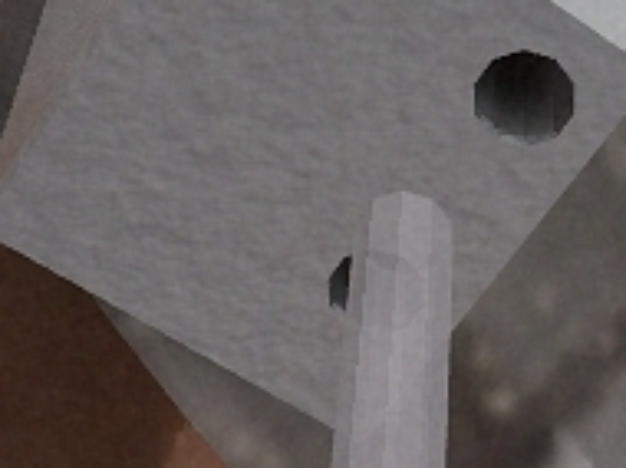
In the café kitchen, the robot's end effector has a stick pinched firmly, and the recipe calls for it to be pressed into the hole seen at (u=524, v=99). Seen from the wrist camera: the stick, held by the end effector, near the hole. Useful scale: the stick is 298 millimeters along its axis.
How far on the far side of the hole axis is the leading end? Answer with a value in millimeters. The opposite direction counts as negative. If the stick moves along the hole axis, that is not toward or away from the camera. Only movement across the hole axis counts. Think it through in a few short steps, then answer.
Leading end at (404, 233), hole at (524, 99)
Gap along the axis ≈ 15.6 mm
Pushed straight in, it lands at (408, 132)
Its miss has a component of 34.4 px further from the camera
Scale that way ≈ 12.07 px/mm
Offset = 34.4 / 12.07 = 2.9 mm
So: +2.9
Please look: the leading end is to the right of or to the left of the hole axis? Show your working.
Leading end at (404, 233), hole at (524, 99)
Gap along the axis ≈ 15.6 mm
Pushed straight in, it lands at (408, 132)
Its miss has a component of 116.4 px to the left
Scale that way ≈ 13.09 px/mm
Offset = 116.4 / 13.09 = 8.9 mm
So: Left
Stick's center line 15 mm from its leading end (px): (397, 346)
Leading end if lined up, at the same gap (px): (529, 198)
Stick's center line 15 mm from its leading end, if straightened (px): (400, 345)
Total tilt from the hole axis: 1 degree
